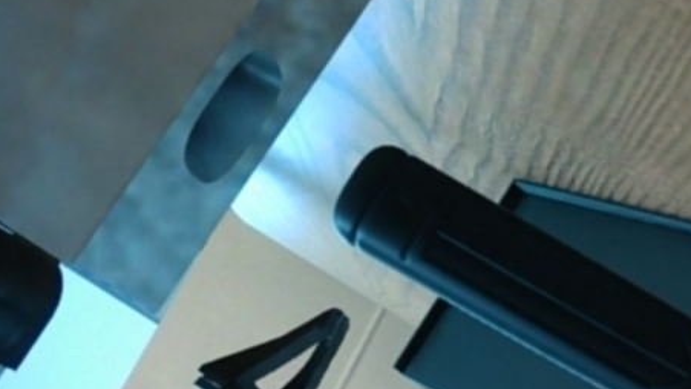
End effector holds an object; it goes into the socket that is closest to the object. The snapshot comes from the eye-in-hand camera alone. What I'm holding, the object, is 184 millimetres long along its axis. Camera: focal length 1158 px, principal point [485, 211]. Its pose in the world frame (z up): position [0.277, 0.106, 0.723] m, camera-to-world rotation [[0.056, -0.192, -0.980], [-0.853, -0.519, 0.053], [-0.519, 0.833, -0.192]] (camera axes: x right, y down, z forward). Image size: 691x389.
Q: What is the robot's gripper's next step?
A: Tilt the object's back end 8° toward the viewer, pivoting on its leading end. Then slide it straight in.

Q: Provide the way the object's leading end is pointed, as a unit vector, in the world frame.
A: [-0.07, 1.00, 0.02]

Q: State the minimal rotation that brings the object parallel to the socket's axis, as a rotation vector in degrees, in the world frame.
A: [-1, 0, 8]

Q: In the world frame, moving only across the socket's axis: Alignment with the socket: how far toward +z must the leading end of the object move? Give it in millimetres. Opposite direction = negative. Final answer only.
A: 0.1
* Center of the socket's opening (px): [235, 117]
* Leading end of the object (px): [350, 182]
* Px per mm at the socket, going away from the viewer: 3.2
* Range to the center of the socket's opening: 18.2 cm
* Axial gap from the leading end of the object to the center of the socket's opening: 21.5 mm
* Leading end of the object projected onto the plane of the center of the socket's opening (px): [236, 117]
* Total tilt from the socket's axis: 8°
